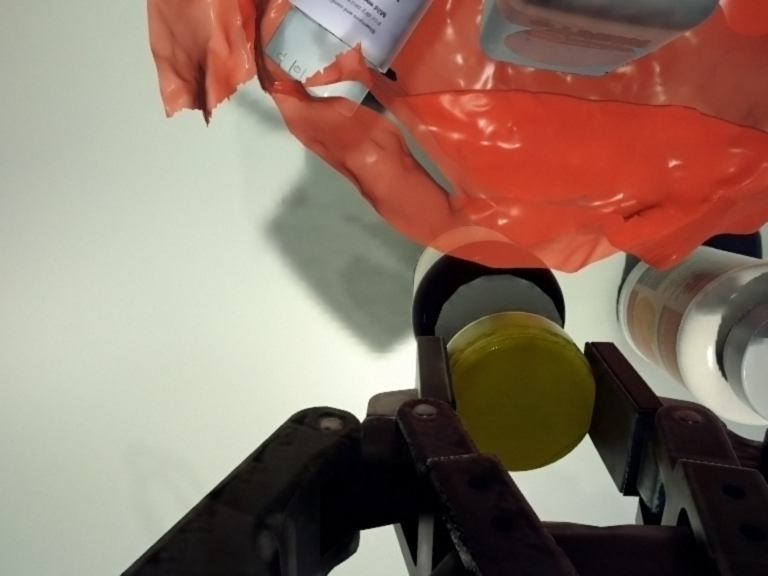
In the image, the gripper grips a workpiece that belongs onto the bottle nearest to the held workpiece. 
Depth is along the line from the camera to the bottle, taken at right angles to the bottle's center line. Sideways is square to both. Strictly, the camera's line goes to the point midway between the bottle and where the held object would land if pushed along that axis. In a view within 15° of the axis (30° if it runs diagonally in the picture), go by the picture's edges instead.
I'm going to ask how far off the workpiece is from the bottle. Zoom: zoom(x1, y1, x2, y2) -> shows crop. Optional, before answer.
zoom(370, 240, 690, 560)
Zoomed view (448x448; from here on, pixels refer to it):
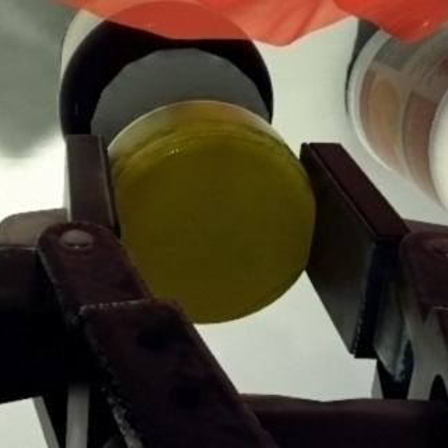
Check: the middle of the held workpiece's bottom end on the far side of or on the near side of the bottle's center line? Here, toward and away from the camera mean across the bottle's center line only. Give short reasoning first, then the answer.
Leading end at [194, 194], bottle at [179, 136]
Gap along the axis ≈ 8.1 mm
Pushed straight on, it lands at [189, 182]
Its miss has a component of 45.3 px to the far side
Scale that way ≈ 4.81 px/mm
Offset = 45.3 / 4.81 = 9.4 mm
So: far side
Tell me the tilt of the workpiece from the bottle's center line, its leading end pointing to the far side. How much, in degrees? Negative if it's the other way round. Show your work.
If it were straight, the workpiece would be seen about 19° from end-on
It's seen about 30° from end-on
Its rear end leans 30 - 19 = 11° to the far side, so its leading end points to the near side
So: -11
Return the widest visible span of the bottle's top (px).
181 px
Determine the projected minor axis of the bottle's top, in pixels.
172 px
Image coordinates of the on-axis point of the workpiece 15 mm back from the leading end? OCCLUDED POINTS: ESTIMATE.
[209, 235]
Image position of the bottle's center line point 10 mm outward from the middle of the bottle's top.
[186, 149]
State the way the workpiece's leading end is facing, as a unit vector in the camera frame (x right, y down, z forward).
[0.02, -0.35, 0.94]
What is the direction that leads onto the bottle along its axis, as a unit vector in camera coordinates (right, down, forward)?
[0.05, -0.17, 0.98]
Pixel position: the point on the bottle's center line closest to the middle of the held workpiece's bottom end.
[185, 147]
